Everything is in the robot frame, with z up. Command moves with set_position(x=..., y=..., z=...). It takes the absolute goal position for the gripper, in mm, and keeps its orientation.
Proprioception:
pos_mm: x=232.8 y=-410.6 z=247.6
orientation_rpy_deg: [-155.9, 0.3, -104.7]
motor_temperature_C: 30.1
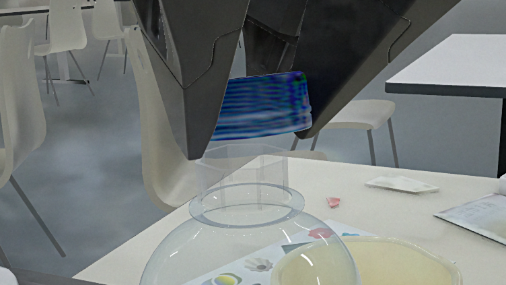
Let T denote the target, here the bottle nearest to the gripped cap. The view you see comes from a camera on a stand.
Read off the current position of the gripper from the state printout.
x=232.8 y=-410.6 z=247.6
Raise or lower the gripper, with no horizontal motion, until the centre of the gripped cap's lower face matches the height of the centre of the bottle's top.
set_position(x=232.8, y=-410.6, z=240.8)
